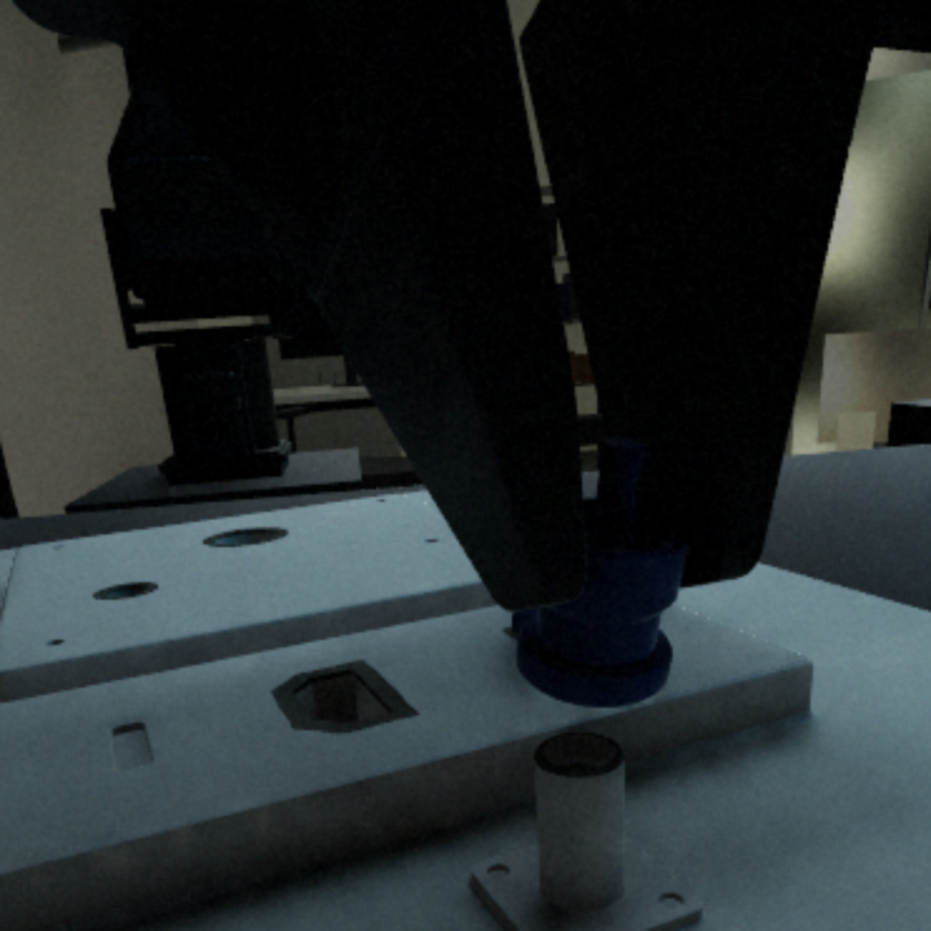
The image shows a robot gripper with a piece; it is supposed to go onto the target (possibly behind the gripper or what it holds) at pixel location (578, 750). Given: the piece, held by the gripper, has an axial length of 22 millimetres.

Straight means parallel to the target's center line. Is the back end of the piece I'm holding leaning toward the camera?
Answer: Yes.
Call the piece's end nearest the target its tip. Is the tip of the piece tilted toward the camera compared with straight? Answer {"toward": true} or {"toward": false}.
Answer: {"toward": false}
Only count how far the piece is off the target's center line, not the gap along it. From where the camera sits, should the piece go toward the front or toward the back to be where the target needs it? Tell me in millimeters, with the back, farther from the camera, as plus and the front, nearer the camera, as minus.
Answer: -5.5 mm
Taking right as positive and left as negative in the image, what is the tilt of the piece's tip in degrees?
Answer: -7°
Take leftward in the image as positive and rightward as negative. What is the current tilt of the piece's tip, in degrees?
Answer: 7°
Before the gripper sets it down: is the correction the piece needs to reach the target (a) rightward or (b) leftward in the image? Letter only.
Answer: b
